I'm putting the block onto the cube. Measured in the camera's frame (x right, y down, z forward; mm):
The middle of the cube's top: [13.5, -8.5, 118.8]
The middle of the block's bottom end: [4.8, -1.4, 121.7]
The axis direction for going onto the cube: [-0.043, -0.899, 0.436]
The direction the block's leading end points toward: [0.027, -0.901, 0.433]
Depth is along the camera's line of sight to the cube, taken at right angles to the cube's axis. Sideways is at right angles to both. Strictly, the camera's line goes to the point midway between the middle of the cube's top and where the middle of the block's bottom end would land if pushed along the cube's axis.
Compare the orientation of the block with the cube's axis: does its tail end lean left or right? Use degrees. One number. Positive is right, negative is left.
-4.0
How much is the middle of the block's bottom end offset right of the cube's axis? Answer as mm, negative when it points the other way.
-9.6
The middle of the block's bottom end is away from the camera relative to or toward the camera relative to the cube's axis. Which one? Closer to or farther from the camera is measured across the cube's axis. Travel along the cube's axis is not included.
away
